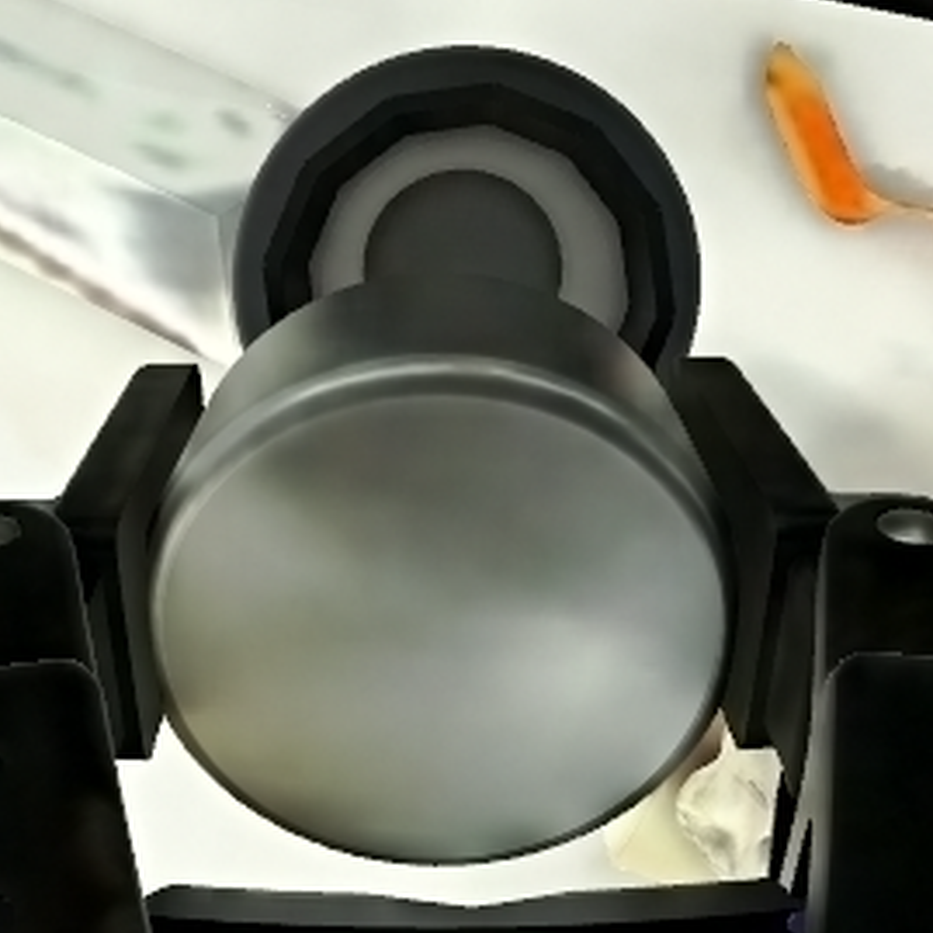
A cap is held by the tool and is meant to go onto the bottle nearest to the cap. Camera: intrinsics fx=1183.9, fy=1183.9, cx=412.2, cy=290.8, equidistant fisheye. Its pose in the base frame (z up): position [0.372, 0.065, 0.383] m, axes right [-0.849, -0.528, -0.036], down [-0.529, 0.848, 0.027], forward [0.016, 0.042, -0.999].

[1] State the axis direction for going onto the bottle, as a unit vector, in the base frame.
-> [0.00, 0.00, -1.00]

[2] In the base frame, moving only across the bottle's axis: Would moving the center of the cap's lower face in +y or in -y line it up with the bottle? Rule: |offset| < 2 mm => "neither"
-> -y

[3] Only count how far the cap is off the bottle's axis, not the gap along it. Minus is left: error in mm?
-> -3.0 mm

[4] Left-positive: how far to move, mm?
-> -3.0 mm

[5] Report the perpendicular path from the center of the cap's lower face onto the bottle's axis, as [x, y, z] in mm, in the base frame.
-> [9.1, -20.3, 0.0]

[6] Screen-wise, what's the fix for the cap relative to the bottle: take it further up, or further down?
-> Take it further up on the screen.

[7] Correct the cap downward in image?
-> No

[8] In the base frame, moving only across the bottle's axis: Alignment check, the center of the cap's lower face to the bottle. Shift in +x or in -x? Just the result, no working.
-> +x

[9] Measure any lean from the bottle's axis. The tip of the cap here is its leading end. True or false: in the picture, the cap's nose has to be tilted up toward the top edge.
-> False

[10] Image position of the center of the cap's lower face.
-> [439, 519]

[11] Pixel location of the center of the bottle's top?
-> [469, 289]

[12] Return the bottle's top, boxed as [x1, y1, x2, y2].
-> [263, 84, 675, 494]

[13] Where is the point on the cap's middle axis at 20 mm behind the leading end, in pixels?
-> [437, 628]

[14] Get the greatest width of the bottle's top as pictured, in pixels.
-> 414 px

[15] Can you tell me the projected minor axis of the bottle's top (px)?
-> 404 px

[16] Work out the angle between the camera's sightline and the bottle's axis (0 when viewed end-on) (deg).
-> 1.6°

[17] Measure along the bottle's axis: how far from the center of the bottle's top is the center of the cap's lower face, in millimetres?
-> Unclear when looking along the axis: roughly 5 to 18 mm. A side view would settle it.

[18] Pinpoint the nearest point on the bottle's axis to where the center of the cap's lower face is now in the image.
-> [470, 292]

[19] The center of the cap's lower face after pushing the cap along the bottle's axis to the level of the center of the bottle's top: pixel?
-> [440, 496]

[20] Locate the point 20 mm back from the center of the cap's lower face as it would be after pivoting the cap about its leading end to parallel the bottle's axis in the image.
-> [435, 573]
